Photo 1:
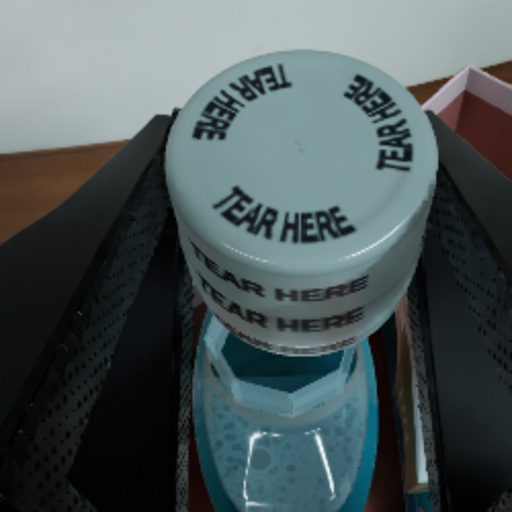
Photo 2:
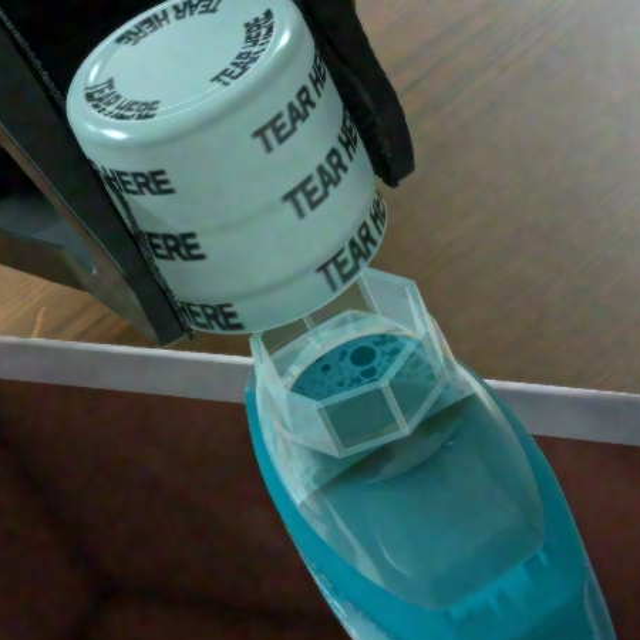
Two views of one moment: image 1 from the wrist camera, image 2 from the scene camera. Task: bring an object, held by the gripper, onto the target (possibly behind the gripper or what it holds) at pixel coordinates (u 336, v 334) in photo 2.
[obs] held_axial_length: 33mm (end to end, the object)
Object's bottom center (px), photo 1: (302, 260)
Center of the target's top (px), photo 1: (282, 332)
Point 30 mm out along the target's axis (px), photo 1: (279, 249)
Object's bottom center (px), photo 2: (274, 255)
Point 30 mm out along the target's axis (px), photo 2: (264, 181)
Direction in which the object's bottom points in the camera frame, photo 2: [0.36, 0.71, 0.60]
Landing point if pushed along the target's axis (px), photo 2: (325, 359)
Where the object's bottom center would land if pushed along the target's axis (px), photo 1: (301, 316)
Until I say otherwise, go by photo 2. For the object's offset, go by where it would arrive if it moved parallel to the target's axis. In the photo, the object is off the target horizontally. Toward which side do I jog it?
The right side
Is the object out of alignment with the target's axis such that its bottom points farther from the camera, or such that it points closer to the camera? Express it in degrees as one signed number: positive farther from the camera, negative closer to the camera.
-6
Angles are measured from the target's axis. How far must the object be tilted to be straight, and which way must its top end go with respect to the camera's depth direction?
6 degrees, top end toward the camera
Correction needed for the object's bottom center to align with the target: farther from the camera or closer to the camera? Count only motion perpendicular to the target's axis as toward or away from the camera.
Farther
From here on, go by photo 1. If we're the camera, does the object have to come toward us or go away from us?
toward us
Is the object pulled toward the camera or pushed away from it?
pushed
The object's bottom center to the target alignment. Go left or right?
Left
